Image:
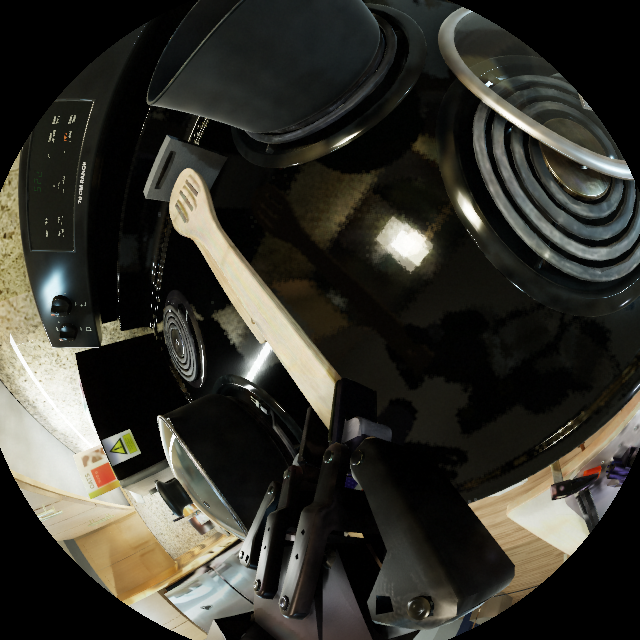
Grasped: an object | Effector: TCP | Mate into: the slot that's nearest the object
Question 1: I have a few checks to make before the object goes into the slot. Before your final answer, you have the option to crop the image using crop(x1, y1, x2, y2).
crop(130, 110, 300, 280)
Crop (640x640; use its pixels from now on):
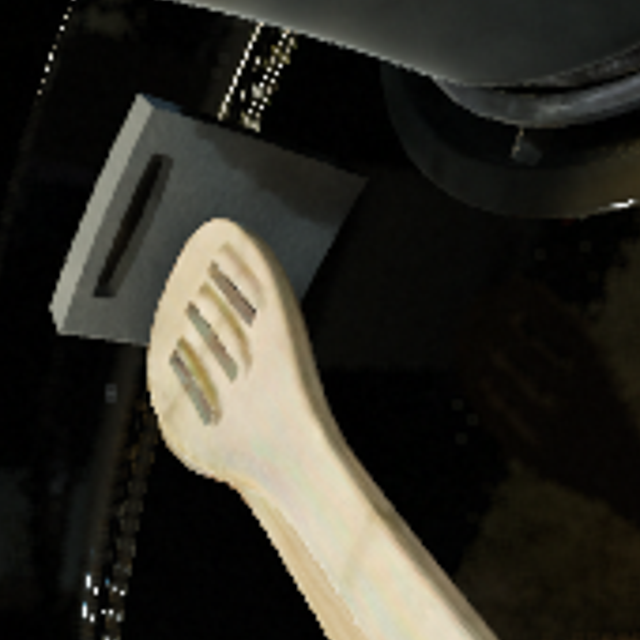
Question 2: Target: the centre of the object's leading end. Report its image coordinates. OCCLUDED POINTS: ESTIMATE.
[176, 278]
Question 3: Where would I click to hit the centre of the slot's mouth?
[134, 228]
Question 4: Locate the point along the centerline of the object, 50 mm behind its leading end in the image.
[220, 349]
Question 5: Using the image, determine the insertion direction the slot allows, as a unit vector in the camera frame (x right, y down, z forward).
[-0.63, -0.73, 0.27]
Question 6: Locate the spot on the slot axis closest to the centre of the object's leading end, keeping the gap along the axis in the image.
[142, 242]
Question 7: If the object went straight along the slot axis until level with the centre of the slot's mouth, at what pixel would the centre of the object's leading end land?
[166, 263]
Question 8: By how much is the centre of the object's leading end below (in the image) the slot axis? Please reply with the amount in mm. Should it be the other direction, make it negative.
+17.1
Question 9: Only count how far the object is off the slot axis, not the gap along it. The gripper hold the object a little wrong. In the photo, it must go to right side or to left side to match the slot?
Left side
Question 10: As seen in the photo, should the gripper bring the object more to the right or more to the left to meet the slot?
It should bring it more to the left.
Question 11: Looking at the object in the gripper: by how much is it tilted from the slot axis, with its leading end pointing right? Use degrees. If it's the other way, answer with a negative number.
+1
